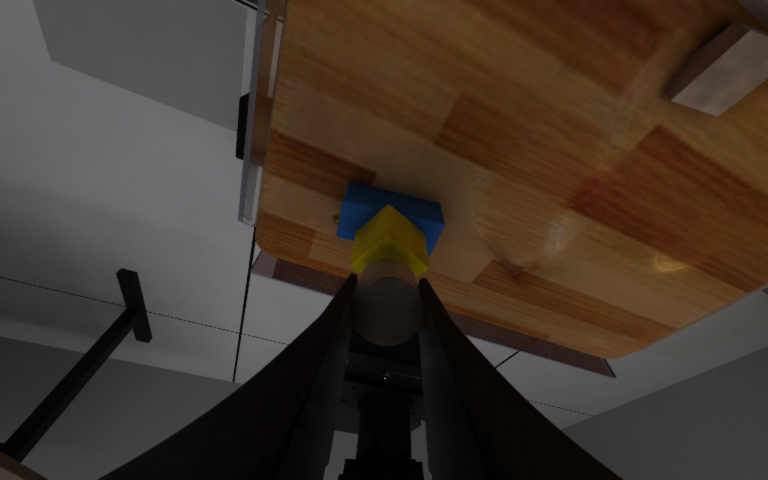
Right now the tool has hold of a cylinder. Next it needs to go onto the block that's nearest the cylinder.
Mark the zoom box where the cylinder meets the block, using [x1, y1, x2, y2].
[320, 210, 480, 370]
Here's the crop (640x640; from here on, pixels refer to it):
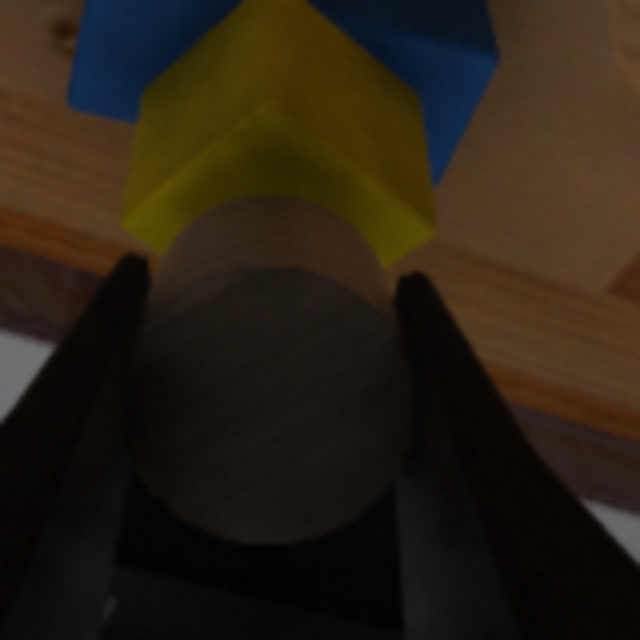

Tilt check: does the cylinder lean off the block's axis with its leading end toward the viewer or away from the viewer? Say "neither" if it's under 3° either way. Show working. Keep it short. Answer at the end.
If it were straight, the cylinder would be seen about 49° from end-on
It's seen about 20° from end-on
Its rear end leans 49 - 20 = 29° toward the viewer, so its leading end points away from the viewer
Final answer: Away

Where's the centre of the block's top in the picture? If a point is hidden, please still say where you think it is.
(277,232)

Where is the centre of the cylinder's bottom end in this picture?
(269,309)

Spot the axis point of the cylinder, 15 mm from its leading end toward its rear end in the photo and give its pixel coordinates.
(268,355)

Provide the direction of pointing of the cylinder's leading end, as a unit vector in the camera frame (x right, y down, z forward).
[0.02, -0.18, 0.98]

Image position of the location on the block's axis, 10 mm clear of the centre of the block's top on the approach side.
(276,286)

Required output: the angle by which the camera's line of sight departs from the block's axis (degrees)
45°

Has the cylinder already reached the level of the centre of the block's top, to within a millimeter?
No

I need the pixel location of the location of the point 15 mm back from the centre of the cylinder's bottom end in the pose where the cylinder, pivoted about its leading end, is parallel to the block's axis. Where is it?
(266,407)

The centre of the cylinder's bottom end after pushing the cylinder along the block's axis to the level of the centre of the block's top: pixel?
(272,232)
